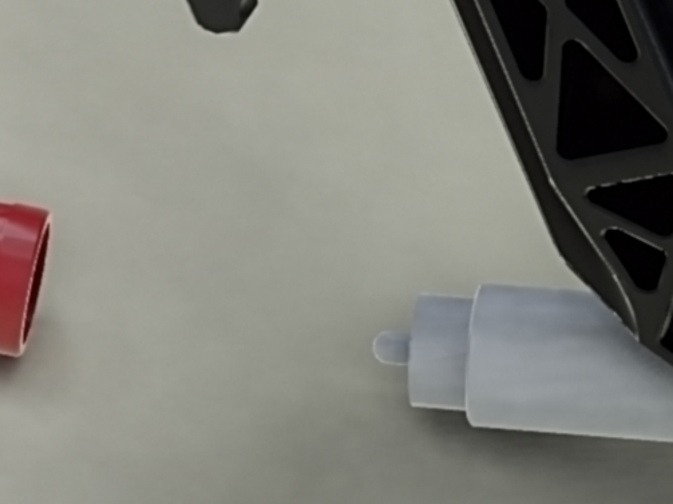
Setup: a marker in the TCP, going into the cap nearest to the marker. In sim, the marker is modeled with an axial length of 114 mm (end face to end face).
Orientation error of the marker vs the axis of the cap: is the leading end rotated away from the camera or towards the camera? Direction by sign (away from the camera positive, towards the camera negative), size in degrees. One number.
6

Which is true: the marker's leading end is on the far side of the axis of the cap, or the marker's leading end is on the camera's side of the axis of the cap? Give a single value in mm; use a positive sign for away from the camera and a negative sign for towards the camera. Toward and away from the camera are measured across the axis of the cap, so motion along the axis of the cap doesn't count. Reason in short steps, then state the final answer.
Leading end at (373, 346), cap at (35, 283)
Gap along the axis ≈ 34.8 mm
Pushed straight in, it lands at (40, 275)
Its miss has a component of 2.5 px away from the camera
Scale that way ≈ 0.78 px/mm
Offset = 2.5 / 0.78 = 3.2 mm
So: 3.2

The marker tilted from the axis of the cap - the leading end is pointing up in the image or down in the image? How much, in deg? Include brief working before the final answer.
Leading end at (373, 346)
20 mm back along its center line: (569, 361)
If it were straight, that would be at (566, 386)
The difference has a component of 25.6 px up in the image
At about 9.85 px/mm, that's 25.6 / 9.85 = 2.6 mm
Its rear end leans asin(2.6 / 20) = 7° that way, so its leading end points down in the image
So: down, 7°

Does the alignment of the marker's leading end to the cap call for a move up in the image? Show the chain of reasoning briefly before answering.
Leading end at (373, 346), cap at (35, 283)
Gap along the axis ≈ 34.8 mm
Pushed straight in, it lands at (40, 275)
Its miss has a component of 8.5 px up in the image
Scale that way ≈ 9.77 px/mm
Offset = 8.5 / 9.77 = 0.9 mm
So: no
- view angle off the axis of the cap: 85°
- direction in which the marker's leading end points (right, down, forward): [-0.97, -0.07, 0.22]
